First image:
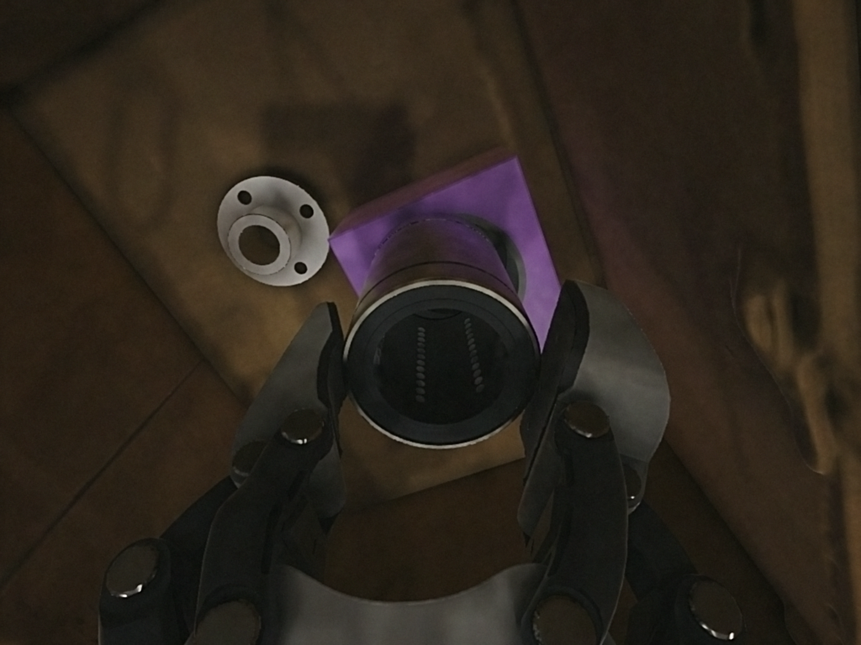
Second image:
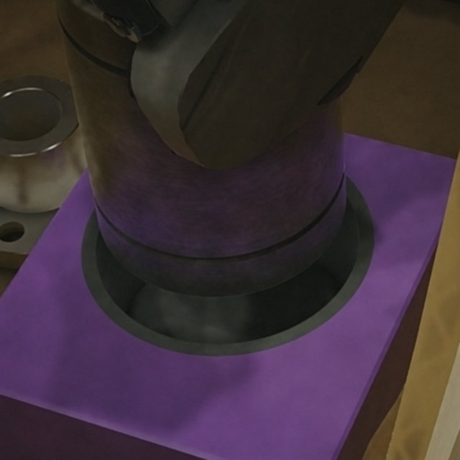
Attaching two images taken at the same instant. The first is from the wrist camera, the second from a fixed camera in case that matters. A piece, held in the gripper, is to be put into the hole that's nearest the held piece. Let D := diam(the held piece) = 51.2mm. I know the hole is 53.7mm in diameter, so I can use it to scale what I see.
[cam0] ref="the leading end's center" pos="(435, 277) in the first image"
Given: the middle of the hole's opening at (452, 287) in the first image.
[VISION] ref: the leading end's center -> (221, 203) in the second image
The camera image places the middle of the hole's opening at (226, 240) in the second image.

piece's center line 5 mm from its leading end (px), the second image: (219, 186)
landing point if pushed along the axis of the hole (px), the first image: (435, 275)
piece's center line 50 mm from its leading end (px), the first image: (439, 335)
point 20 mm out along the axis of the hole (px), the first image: (454, 307)
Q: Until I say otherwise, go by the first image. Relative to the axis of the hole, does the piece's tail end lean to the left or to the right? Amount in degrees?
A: right, 0.8 degrees
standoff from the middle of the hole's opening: 2 mm
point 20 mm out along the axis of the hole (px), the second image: (218, 171)
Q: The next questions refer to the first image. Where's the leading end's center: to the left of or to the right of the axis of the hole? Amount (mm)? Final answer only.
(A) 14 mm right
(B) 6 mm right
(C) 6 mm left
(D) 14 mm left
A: C
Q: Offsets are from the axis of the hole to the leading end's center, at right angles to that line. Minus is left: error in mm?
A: -6 mm
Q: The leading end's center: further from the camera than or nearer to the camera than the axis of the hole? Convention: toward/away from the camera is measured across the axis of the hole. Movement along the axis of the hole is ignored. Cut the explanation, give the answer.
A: nearer
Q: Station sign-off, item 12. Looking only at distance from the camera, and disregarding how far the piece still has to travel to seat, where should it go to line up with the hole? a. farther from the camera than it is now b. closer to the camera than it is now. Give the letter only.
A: a
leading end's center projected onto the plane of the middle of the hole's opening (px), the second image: (222, 210)
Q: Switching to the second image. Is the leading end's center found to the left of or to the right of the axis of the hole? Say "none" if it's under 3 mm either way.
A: none
